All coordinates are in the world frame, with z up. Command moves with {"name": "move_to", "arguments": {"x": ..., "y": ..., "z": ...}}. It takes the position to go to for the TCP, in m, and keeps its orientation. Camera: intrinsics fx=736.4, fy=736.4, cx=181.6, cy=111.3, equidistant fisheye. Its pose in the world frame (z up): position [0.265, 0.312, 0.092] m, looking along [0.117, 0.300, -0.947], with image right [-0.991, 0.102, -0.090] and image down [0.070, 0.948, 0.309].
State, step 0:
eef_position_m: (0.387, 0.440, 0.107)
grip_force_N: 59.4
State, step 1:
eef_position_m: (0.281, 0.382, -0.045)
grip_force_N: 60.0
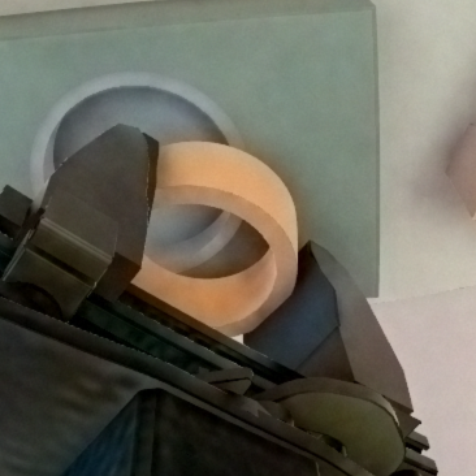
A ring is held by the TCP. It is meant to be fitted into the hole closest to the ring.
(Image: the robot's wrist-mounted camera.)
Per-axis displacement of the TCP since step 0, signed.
(-0.106, -0.058, -0.152)
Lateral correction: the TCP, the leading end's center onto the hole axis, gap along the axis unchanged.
{"name": "move_to", "arguments": {"x": 0.296, "y": 0.376, "z": -0.045}}
